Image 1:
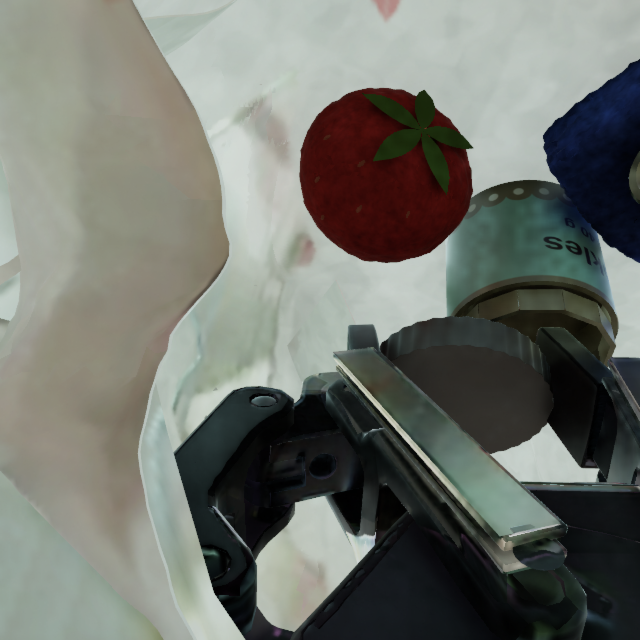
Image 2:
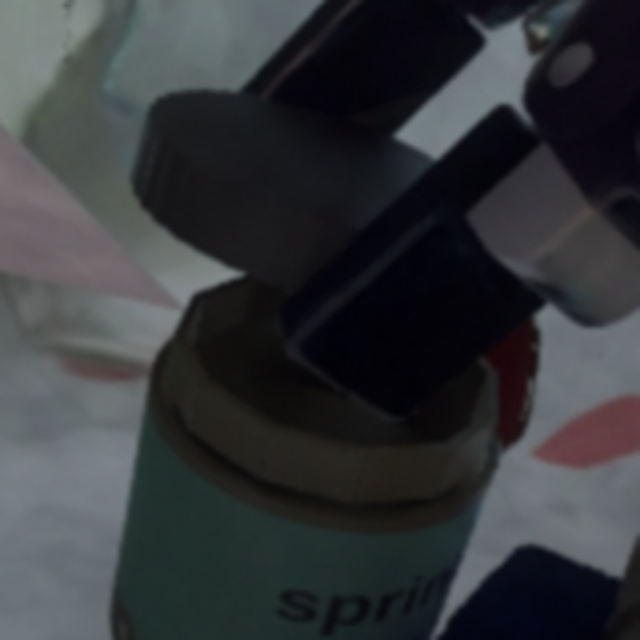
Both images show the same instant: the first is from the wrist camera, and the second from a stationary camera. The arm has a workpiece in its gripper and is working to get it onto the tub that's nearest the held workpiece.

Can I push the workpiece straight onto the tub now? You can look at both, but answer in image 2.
Not yet. Swing the workpiece's back end 5 degrees left and 4 degrees towards the camera, pivoting on its leading end. Move the workpiece 9.0 mm right and 18.8 mm towards the camera. Then slide it straight on.
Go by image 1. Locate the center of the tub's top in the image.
(532, 357)
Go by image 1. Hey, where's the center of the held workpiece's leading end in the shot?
(456, 377)
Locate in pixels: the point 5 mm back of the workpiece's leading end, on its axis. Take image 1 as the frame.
(456, 392)
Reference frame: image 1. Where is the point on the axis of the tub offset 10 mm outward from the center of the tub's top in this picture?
(535, 388)
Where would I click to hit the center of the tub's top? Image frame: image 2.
(338, 352)
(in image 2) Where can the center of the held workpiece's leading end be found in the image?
(301, 222)
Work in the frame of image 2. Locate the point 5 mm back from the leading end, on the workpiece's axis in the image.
(312, 190)
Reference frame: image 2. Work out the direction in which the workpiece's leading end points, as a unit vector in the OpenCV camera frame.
[-0.28, 0.85, 0.45]
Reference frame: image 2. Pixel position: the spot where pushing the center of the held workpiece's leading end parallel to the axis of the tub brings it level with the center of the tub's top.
(289, 273)
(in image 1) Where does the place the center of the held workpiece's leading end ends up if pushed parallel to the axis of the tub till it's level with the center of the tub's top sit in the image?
(456, 354)
